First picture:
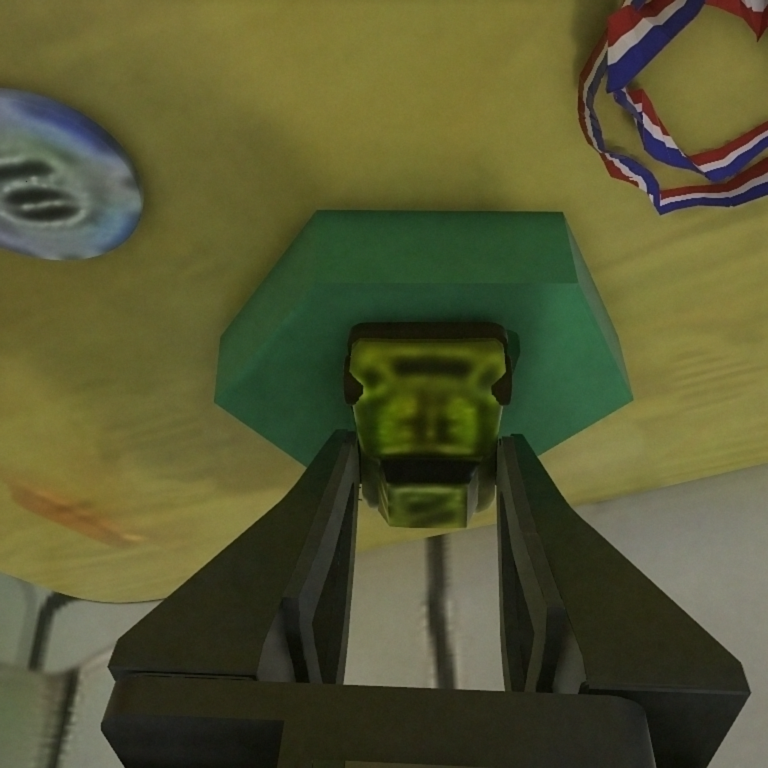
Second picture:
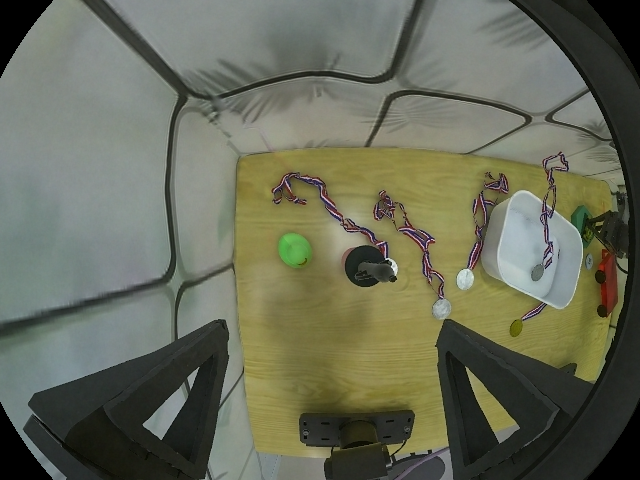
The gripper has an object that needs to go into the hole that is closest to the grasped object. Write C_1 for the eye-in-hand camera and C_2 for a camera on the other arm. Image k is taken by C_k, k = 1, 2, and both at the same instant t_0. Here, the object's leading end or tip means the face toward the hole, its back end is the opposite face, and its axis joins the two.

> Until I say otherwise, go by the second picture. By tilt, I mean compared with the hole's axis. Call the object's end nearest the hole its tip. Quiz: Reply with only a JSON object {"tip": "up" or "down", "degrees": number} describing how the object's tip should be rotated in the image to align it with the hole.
{"tip": "down", "degrees": 9}
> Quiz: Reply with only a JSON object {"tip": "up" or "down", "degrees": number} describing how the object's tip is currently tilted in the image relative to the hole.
{"tip": "up", "degrees": 9}
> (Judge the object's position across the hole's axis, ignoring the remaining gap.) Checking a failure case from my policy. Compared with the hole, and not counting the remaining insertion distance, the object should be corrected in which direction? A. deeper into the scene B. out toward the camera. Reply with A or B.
A
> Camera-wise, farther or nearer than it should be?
Nearer
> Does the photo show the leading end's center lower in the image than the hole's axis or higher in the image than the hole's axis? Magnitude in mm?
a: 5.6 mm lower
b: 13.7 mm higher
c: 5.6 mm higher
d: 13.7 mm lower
a
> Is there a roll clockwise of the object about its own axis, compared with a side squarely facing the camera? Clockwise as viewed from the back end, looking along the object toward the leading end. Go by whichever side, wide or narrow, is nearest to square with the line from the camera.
Yes
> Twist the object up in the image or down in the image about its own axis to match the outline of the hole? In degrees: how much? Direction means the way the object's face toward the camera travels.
6 deg up
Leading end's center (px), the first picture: [428, 406]
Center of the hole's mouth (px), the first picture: [427, 403]
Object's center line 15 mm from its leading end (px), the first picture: [427, 460]
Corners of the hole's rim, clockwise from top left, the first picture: [351, 329], [528, 329], [483, 458], [349, 460]
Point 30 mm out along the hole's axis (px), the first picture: [436, 521]
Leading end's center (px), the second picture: [587, 228]
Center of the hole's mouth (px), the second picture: [585, 226]
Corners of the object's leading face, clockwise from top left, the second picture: [586, 214], [592, 220], [586, 243], [581, 237]
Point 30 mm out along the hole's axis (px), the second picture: [595, 225]
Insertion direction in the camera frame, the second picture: [0.05, 0.04, 1.00]
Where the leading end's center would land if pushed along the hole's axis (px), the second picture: [585, 229]
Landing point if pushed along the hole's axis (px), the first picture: [426, 389]
